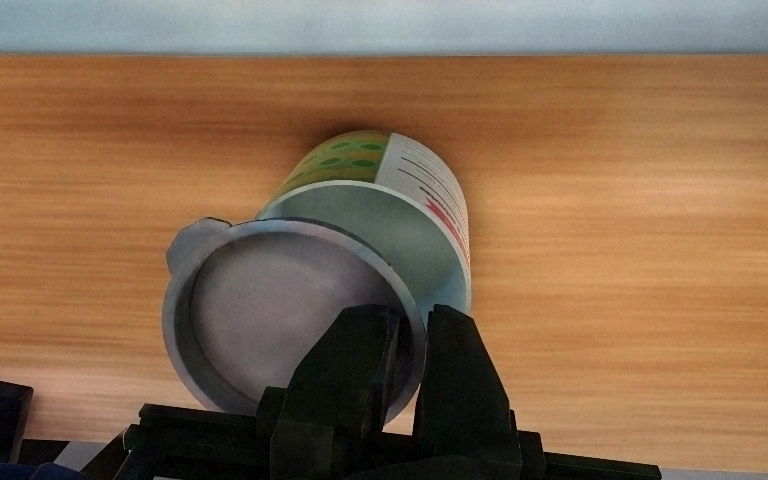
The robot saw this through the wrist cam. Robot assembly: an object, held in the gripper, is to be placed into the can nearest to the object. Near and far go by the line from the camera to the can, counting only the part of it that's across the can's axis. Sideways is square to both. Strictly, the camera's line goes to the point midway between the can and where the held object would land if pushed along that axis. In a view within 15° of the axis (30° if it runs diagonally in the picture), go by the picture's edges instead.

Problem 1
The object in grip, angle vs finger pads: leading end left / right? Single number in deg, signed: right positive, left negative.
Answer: 0
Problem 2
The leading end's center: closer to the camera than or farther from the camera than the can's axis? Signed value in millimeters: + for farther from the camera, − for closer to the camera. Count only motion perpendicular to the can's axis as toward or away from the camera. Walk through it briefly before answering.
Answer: Leading end at [301, 321], can at [349, 296]
Gap along the axis ≈ 2.3 mm
Pushed straight in, it lands at [303, 316]
Its miss has a component of 35.2 px farther from the camera
Scale that way ≈ 3.33 px/mm
Offset = 35.2 / 3.33 = 10.6 mm
So: 10.6
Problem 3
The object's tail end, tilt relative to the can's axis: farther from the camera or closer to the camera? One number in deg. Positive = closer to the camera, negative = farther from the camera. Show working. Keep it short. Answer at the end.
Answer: Leading end at [301, 321]
10 mm back along its center line: [293, 342]
If it were straight, that would be at [292, 340]
The difference has a component of 1.2 px farther from the camera
At about 3.41 px/mm, that's 1.2 / 3.41 = 0.4 mm
Its tail end leans asin(0.4 / 10) = 2° that way, so its leading end points closer to the camera
So: -2
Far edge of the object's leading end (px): [270, 404]
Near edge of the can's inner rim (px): [390, 192]
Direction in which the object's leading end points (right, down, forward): [0.09, -0.42, 0.90]
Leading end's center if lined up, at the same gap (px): [347, 300]
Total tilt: 2 degrees
